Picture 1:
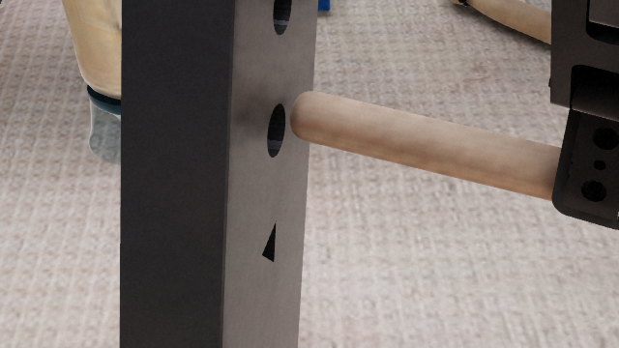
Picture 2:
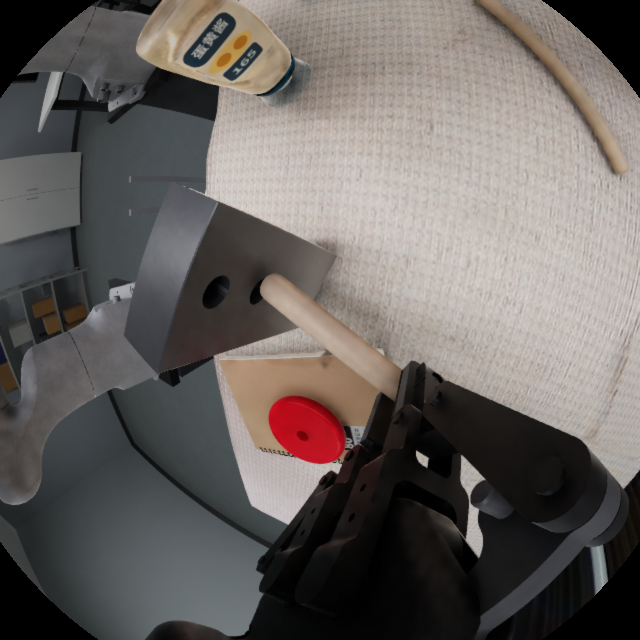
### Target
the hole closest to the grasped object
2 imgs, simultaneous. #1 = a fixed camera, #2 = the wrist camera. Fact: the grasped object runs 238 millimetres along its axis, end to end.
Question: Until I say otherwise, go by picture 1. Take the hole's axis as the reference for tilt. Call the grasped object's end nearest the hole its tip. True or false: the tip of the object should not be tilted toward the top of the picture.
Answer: True
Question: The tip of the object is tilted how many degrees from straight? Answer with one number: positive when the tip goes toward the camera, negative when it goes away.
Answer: -5°
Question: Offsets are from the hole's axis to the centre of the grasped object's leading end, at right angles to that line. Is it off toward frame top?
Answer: Yes
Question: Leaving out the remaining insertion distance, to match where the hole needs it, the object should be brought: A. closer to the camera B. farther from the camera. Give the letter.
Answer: A
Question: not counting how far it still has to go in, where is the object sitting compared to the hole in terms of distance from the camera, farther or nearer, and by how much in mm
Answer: farther, 6.2 mm
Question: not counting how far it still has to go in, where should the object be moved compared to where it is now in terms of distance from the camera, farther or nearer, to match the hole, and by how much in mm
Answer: nearer, 6.2 mm
